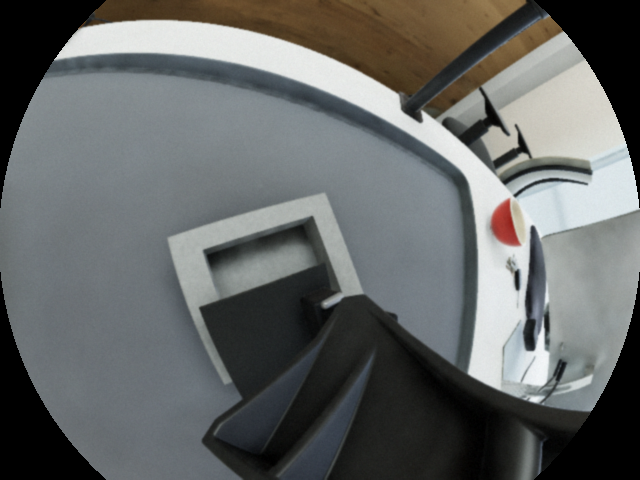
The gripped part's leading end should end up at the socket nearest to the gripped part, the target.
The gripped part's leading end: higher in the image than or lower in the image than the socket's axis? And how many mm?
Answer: 29.8 mm lower
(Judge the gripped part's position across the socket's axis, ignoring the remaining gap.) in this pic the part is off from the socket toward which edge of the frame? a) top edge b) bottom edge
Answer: b
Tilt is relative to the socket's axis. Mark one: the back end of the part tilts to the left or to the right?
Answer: right
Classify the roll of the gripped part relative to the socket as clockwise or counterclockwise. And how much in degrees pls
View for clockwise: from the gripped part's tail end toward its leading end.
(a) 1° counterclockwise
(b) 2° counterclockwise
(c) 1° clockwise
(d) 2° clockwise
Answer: d
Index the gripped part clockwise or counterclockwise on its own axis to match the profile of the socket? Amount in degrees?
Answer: 2° counterclockwise
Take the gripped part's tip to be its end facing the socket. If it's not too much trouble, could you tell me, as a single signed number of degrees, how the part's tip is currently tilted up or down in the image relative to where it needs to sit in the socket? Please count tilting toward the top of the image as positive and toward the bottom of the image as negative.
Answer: +10°
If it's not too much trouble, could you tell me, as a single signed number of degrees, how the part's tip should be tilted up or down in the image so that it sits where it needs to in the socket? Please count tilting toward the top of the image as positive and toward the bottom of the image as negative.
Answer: -10°
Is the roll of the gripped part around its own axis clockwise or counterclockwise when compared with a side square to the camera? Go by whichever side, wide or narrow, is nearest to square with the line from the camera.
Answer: Clockwise
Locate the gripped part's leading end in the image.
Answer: [282, 334]
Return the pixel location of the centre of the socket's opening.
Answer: [278, 280]
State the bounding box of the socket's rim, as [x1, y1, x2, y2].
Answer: [202, 215, 346, 351]
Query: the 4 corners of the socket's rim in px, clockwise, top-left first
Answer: [202, 249], [313, 215], [346, 303], [241, 351]
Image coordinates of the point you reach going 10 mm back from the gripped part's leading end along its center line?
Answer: [290, 341]
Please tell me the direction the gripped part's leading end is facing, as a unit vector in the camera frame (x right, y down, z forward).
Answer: [-0.55, 0.00, 0.83]
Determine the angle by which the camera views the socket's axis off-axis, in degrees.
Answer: 12
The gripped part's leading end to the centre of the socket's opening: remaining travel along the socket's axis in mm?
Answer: Hard to tell when looking along the axis: roughly 0 to 14 mm. A side view would help.
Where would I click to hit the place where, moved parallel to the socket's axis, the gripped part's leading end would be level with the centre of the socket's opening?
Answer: [277, 330]
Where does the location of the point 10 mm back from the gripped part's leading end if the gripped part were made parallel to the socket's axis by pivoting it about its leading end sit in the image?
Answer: [287, 338]
